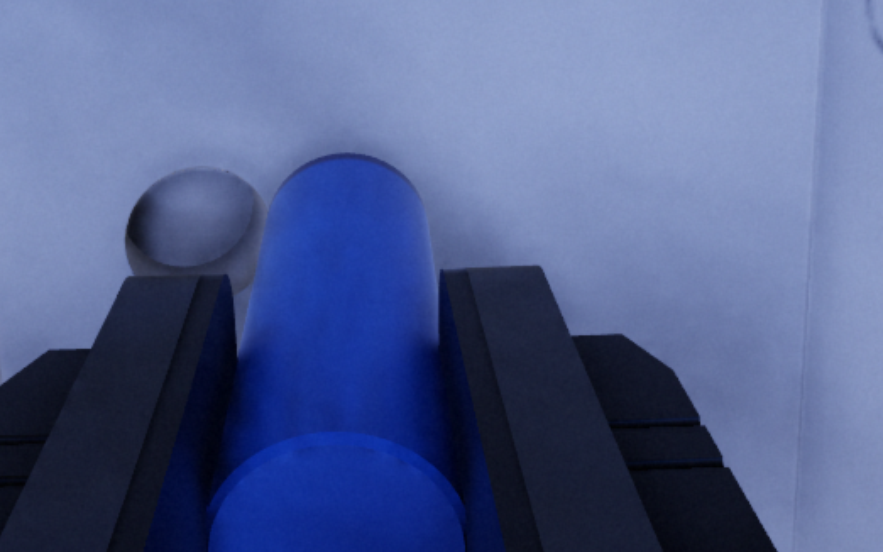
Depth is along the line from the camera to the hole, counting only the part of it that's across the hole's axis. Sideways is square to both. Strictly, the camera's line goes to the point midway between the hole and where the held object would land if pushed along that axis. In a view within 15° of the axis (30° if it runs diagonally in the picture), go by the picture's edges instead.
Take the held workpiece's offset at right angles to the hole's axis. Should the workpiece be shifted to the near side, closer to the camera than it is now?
No
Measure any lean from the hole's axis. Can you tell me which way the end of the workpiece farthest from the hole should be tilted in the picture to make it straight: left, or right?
Right
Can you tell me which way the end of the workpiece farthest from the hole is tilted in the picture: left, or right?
Left
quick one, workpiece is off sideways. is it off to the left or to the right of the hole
to the right
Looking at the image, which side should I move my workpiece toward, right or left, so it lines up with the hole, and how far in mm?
Left, 14.3 mm
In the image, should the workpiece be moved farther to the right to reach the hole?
No
